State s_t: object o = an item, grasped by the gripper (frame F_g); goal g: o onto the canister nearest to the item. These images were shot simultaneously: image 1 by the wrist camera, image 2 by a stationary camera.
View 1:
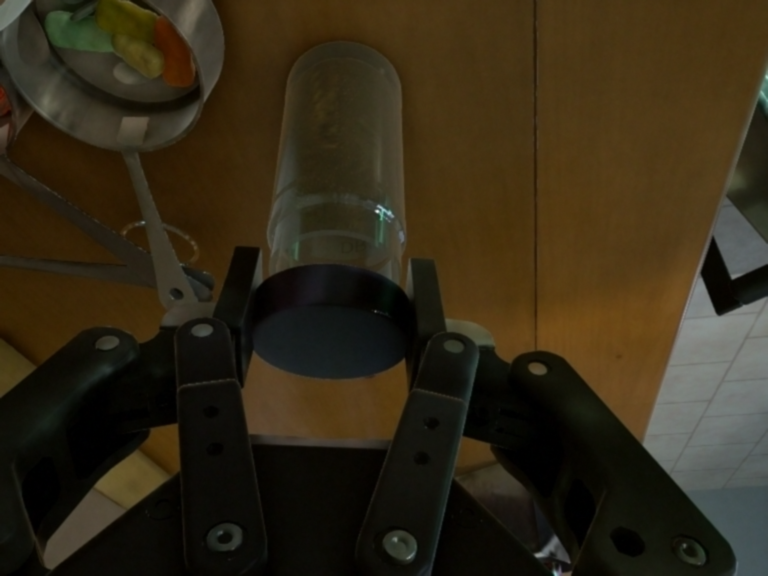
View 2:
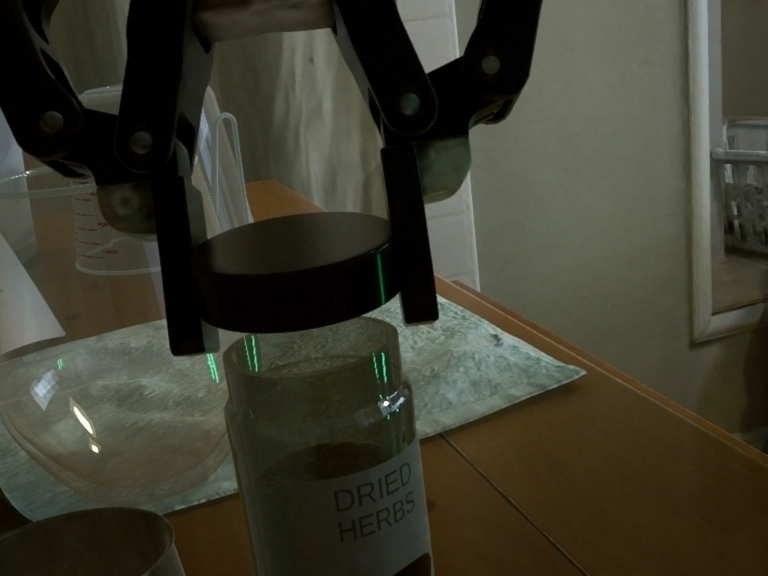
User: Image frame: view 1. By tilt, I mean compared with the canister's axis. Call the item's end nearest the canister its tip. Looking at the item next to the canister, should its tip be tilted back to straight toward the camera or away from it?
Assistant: Its tip should be tilted back away from the camera.
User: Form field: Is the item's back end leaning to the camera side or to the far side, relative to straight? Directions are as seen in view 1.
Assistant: The back end leans 3° to the far side.
